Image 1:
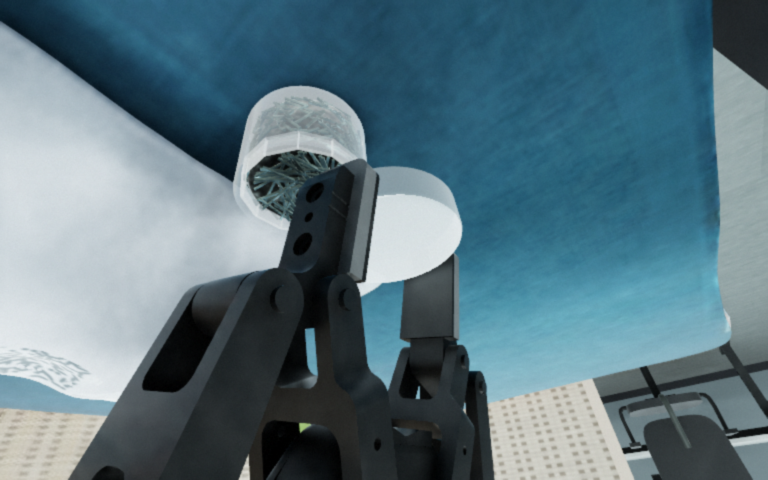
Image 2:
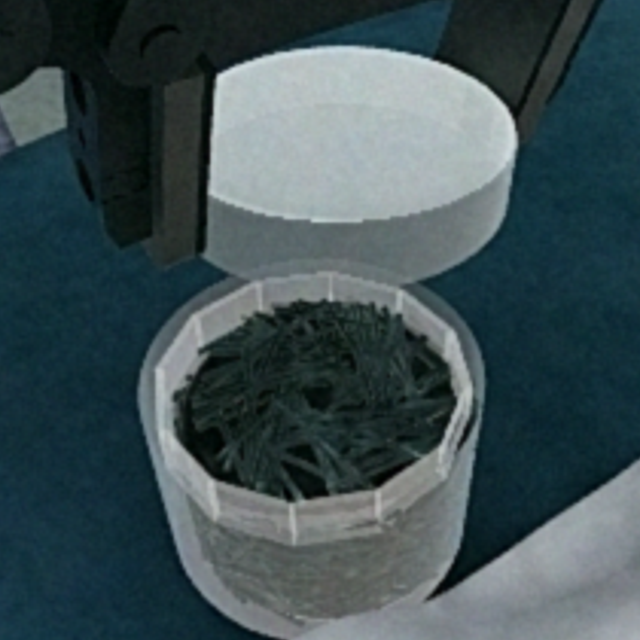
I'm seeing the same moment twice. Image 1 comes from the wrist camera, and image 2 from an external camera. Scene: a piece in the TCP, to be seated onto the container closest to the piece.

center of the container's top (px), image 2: (311, 377)
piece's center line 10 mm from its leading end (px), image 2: (341, 131)
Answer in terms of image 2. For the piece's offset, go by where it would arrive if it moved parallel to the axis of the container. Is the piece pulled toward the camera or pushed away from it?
pushed
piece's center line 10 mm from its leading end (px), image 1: (387, 241)
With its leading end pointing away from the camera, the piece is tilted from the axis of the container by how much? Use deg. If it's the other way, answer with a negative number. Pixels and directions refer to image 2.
-1
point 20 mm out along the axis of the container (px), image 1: (301, 236)
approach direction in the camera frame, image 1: [-0.09, -0.80, 0.59]
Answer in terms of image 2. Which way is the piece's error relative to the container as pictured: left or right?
Right
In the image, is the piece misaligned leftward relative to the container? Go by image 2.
No
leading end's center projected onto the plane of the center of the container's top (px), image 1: (381, 195)
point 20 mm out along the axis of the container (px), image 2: (308, 273)
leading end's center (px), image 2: (339, 184)
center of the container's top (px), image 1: (304, 195)
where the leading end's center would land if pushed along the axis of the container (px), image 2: (338, 246)
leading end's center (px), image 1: (384, 220)
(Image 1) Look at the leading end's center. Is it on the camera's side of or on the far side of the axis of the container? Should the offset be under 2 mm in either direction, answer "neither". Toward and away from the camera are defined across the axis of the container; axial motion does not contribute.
neither
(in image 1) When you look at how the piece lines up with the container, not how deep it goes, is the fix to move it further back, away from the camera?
No
